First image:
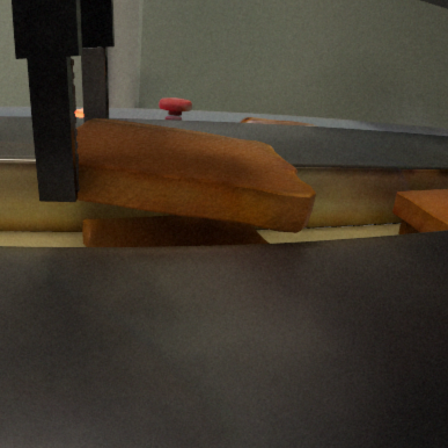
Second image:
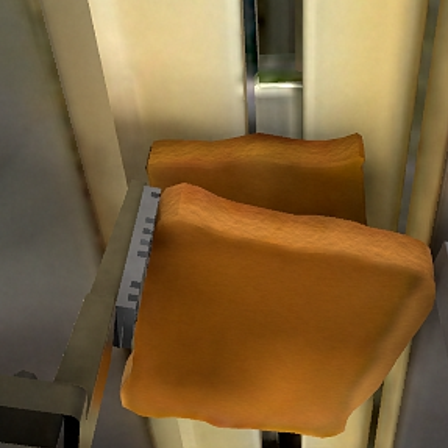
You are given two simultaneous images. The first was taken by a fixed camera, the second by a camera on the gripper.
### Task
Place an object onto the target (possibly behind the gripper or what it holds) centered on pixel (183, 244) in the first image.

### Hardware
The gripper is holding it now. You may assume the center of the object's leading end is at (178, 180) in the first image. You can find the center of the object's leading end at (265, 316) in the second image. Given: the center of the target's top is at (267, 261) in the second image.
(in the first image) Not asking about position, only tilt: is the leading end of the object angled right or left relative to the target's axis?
left
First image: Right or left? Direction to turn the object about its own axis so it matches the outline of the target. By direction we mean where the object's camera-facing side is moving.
right
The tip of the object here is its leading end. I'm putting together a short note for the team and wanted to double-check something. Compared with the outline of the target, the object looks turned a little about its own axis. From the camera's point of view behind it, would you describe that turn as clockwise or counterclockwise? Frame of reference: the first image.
Clockwise
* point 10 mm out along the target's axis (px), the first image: (186, 223)
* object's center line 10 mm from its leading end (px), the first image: (182, 156)
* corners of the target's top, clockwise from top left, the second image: (138, 163), (378, 153), (370, 340), (182, 345)
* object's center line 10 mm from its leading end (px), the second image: (263, 344)
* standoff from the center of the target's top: 28.3 mm
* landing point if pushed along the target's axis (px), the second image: (267, 250)
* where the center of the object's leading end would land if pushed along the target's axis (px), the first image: (172, 244)
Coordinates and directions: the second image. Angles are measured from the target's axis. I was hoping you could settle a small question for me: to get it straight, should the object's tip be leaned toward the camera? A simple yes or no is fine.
No
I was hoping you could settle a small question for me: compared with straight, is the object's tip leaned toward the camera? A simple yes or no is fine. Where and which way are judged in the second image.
Yes
